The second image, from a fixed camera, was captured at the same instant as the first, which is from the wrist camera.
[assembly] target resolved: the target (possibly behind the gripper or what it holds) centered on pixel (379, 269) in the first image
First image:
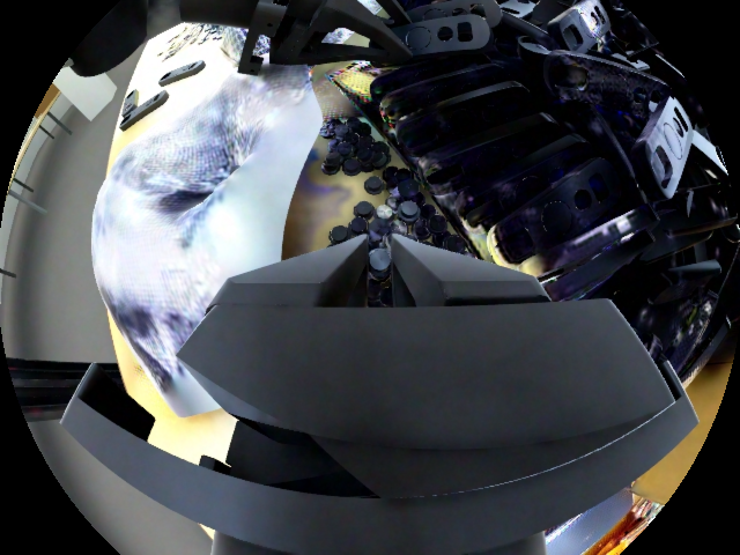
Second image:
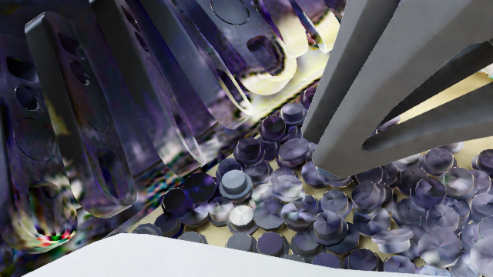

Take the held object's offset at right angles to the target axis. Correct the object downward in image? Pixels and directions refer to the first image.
No
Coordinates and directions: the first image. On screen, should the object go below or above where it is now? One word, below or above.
above
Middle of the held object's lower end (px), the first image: [379, 262]
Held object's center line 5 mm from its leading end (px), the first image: [380, 259]
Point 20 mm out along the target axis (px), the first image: [379, 258]
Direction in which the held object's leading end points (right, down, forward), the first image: [0.03, 0.19, 0.98]
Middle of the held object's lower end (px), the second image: [335, 164]
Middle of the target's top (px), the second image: [334, 199]
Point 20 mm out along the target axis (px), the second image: [330, 163]
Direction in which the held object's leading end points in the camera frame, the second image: [0.15, 0.70, 0.70]
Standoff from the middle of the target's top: 18 mm
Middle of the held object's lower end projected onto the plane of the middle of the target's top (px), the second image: [338, 197]
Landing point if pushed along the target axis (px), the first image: [379, 272]
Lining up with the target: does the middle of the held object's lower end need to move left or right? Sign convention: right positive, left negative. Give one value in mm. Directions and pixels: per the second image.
-2
